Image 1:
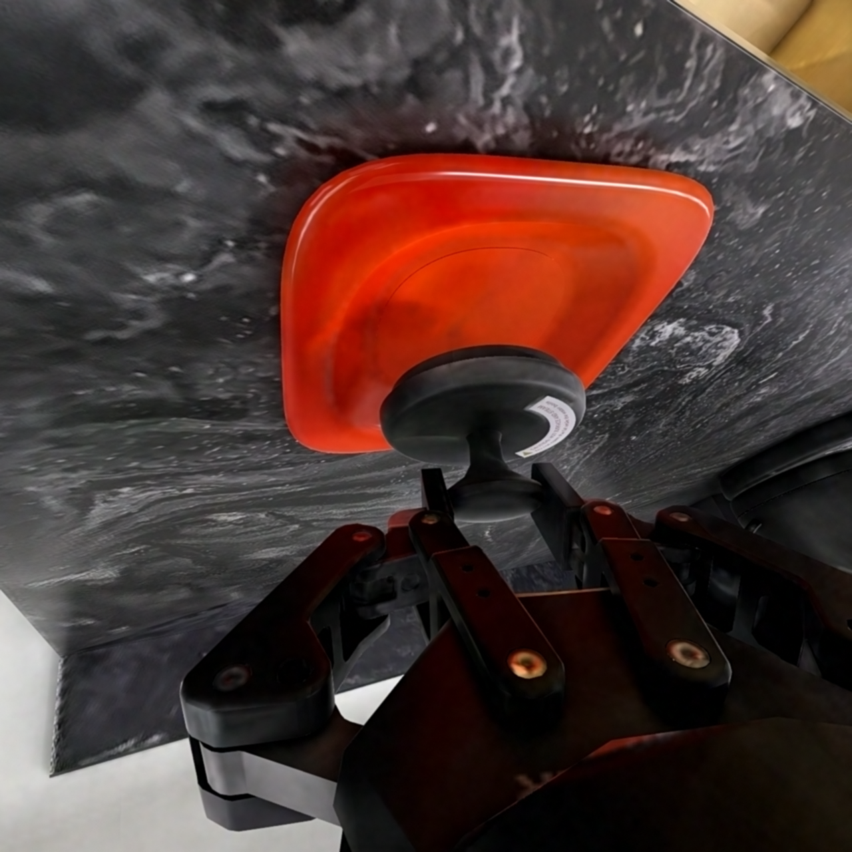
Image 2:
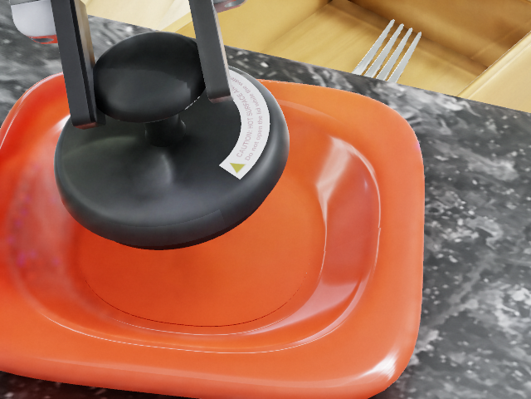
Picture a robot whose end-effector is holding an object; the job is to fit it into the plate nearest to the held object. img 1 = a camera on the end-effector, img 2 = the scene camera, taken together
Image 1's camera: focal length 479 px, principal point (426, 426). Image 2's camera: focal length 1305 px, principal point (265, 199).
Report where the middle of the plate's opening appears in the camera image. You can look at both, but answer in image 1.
(480, 354)

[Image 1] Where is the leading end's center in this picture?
(478, 395)

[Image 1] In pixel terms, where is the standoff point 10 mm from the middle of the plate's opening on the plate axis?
(488, 374)

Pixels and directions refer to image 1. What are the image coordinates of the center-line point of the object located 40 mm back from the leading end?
(491, 497)

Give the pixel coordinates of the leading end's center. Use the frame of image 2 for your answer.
(176, 169)

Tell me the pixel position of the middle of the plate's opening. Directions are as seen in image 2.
(196, 207)

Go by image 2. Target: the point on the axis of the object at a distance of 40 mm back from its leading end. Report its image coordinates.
(150, 78)

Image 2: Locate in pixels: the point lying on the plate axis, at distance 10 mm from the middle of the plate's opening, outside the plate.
(197, 184)

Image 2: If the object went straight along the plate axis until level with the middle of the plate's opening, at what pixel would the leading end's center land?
(176, 209)

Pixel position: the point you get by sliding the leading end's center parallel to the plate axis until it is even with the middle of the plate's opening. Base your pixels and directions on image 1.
(464, 359)

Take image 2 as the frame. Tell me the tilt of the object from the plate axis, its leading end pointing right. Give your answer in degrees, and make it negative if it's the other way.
+11

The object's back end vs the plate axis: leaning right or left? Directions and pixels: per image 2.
left

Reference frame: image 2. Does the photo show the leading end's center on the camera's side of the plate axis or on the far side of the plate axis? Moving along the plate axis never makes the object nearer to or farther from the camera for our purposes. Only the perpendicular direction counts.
camera's side

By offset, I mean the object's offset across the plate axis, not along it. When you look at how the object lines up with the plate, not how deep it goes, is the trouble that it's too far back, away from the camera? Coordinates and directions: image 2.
No

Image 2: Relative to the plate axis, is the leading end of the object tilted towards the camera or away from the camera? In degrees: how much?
away, 5 deg

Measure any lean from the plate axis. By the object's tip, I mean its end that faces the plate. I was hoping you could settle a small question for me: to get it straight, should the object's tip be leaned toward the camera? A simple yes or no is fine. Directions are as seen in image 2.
Yes

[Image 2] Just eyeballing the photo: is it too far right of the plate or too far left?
It's too far left.

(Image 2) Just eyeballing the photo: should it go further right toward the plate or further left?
It should go further right.
